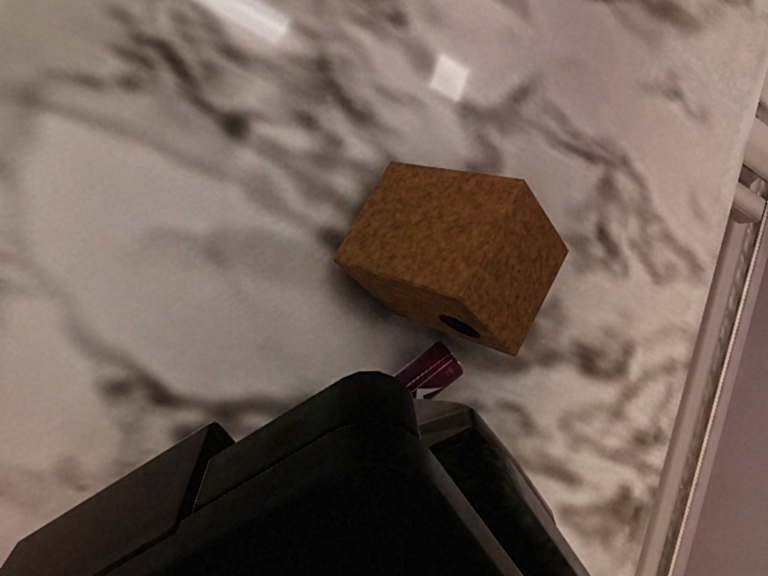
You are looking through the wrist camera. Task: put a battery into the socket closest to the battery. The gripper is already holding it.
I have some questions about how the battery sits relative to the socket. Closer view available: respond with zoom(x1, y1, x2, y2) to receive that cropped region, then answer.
zoom(350, 260, 520, 430)
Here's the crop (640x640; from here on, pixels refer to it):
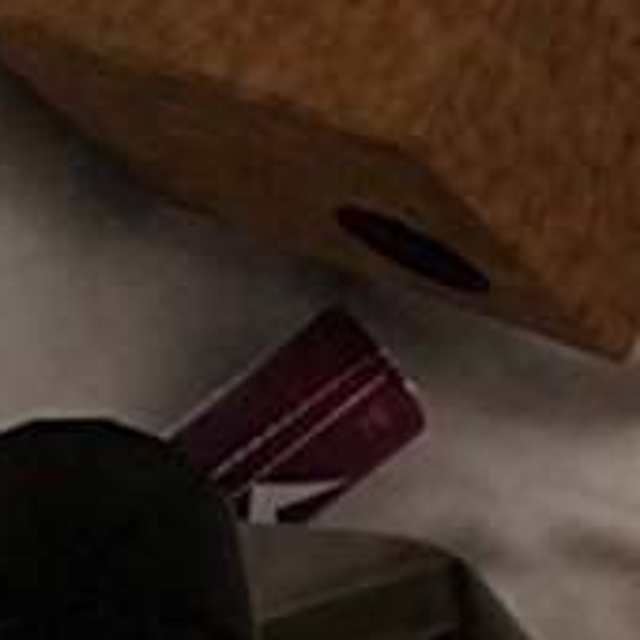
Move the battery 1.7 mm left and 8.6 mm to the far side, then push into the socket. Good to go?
Not yet. That move goes the wrong way. Swing the battery's back end 23 degrees right, pivoting on its leading end. Move the battery 1.7 mm left and 8.6 mm to the near side. Then guide it straight in.
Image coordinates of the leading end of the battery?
[384, 362]
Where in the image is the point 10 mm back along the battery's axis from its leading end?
[264, 458]
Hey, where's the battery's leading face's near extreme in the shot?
[391, 350]
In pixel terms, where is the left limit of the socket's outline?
[334, 209]
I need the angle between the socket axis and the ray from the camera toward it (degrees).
77 degrees
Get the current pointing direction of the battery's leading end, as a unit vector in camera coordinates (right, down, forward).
[0.79, -0.60, 0.14]
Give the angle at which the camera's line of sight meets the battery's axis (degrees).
81 degrees
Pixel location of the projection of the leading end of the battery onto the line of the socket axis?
[371, 328]
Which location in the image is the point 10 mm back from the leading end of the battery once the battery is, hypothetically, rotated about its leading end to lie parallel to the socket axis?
[313, 498]
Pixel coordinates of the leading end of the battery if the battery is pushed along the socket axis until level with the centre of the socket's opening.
[423, 288]
